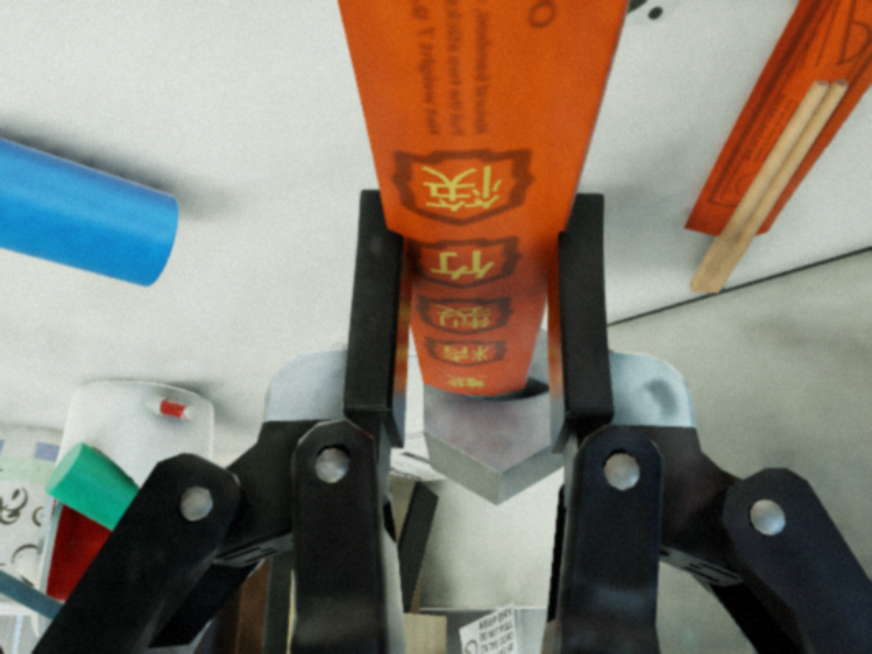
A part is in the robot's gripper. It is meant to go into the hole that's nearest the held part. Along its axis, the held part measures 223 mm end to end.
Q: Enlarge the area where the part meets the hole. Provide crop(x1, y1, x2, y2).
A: crop(330, 160, 620, 450)
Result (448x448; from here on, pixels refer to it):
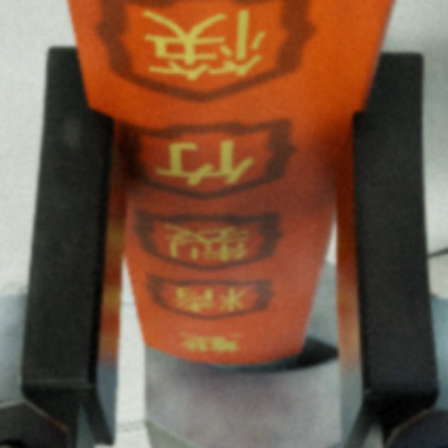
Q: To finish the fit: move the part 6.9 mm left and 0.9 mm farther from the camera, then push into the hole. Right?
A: No. That move goes the wrong way. Swing the part's rear end 3.9° farther from the camera, pivoting on its leading end. Move the part 6.9 mm right and 0.9 mm farther from the camera. Then guide it straight in.
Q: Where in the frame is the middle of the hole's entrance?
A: (262, 350)
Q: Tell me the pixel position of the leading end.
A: (222, 349)
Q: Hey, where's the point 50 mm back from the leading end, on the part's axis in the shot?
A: (224, 266)
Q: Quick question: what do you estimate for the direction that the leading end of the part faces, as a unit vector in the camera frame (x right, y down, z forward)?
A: [0.04, 0.29, 0.96]
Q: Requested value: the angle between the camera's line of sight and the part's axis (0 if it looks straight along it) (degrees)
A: 13.1°
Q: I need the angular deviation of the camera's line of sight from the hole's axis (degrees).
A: 17.1°
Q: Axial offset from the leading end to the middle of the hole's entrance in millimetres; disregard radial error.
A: 2.3 mm
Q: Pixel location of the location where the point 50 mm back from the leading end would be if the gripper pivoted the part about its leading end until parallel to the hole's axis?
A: (222, 242)
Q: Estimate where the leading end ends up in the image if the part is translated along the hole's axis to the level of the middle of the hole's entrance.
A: (222, 353)
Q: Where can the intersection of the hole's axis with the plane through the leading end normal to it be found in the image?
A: (263, 346)
